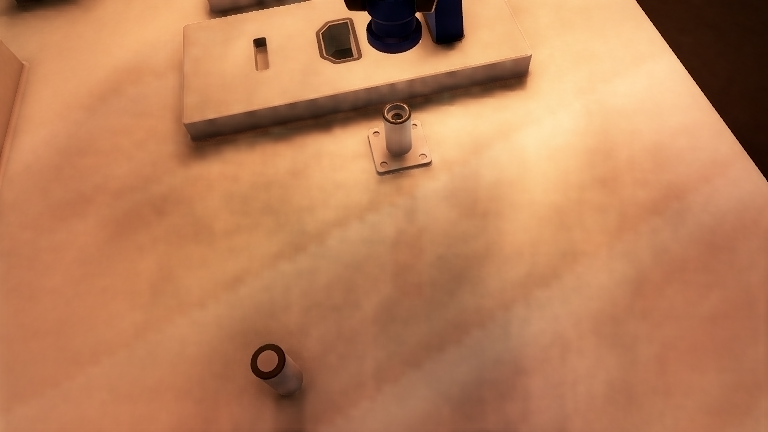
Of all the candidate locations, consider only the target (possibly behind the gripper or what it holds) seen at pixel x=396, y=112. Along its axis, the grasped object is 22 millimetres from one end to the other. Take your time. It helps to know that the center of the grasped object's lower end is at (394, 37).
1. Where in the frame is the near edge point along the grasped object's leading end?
(395, 54)
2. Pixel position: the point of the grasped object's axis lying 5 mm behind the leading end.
(393, 20)
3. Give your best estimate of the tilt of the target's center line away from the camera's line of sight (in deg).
42
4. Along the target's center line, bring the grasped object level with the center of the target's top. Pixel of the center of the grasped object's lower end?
(397, 92)
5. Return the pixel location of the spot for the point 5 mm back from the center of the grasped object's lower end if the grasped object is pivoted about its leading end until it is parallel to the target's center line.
(393, 21)
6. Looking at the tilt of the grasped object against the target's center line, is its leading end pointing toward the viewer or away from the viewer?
toward
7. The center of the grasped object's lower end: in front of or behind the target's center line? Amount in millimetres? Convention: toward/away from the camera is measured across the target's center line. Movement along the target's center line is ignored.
8 mm behind
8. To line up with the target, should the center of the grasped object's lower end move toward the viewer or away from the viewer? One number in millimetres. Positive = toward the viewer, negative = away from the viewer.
+8
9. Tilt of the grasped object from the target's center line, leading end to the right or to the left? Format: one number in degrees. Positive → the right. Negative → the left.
-1
